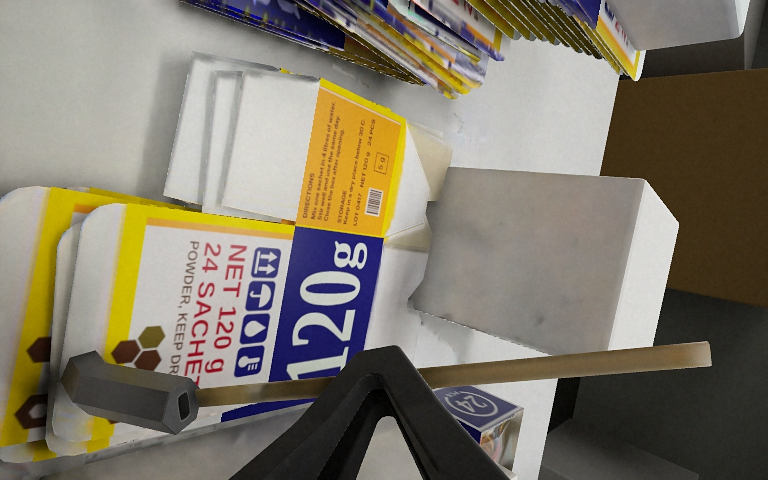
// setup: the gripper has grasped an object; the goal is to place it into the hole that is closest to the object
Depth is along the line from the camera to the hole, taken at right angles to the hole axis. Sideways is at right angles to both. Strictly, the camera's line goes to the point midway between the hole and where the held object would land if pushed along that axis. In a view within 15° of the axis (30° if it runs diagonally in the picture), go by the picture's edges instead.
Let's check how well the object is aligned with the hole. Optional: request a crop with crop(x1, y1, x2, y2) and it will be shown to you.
crop(160, 360, 260, 460)
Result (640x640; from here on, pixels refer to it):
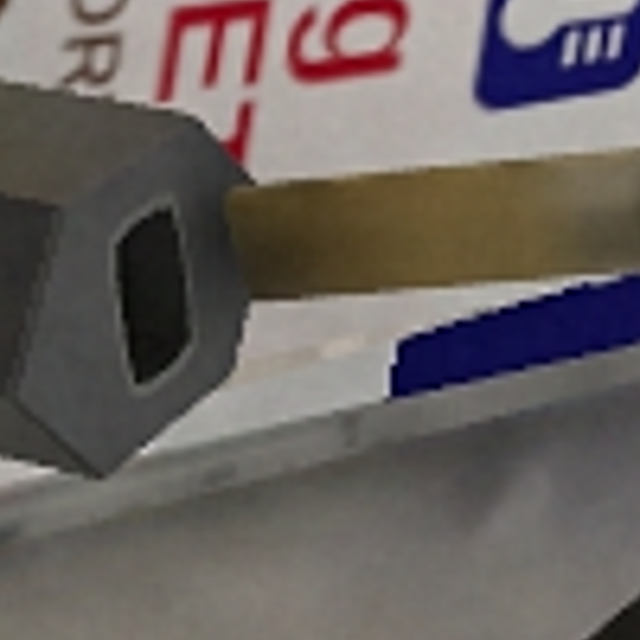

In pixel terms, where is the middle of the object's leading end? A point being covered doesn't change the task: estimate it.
(248, 244)

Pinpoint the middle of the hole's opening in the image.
(153, 295)

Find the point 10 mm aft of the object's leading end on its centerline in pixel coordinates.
(412, 229)

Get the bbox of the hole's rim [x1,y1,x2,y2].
[115, 207, 190, 384]

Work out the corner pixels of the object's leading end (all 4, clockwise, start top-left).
(221, 197), (243, 179), (274, 289), (252, 308)

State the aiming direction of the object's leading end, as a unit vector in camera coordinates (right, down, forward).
[-0.96, 0.16, 0.24]

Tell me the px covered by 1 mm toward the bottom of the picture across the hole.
21.8

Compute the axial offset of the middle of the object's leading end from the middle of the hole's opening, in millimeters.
2.3 mm

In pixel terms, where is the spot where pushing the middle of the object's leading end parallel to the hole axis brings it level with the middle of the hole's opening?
(213, 237)

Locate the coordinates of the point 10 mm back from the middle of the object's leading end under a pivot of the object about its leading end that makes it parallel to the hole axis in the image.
(405, 274)

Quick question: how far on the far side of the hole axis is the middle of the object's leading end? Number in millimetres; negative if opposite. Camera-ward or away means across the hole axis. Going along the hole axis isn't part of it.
2.9

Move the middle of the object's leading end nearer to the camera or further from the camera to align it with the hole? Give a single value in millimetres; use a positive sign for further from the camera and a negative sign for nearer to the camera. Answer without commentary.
-2.9

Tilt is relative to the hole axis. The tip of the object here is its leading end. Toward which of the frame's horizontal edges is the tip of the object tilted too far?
Toward the bottom edge

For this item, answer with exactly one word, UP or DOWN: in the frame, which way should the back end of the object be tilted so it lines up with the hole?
DOWN
